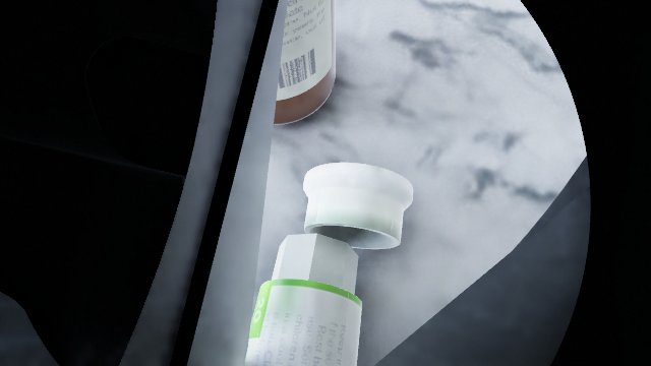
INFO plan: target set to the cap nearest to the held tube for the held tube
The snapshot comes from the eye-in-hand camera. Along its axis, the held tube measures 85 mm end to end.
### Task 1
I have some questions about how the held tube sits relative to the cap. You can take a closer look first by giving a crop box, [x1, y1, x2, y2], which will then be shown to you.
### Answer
[230, 136, 460, 366]
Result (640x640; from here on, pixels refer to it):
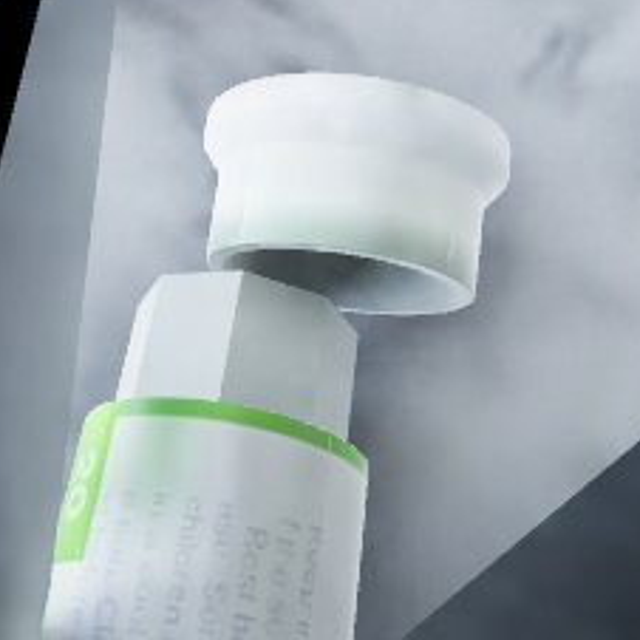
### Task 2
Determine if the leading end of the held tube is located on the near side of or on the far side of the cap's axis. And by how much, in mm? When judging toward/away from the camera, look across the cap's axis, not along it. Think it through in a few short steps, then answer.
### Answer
Leading end at (247, 319), cap at (338, 283)
Gap along the axis ≈ 5.0 mm
Pushed straight in, it lands at (254, 274)
Its miss has a component of 4.6 px to the far side
Scale that way ≈ 2.08 px/mm
Offset = 4.6 / 2.08 = 2.2 mm
Answer: far side, 2.2 mm
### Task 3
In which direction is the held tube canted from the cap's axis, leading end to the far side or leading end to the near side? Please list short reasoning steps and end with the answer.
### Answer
If it were straight, the held tube would be seen about 80° from end-on
It's seen about 67° from end-on
Its back end leans 80 - 67 = 13° to the near side, so its leading end points to the far side
Answer: far side
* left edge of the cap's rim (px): (221, 265)
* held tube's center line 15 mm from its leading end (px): (223, 458)
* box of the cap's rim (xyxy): [223, 248, 457, 311]
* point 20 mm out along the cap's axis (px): (313, 478)
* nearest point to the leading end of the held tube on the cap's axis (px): (332, 328)
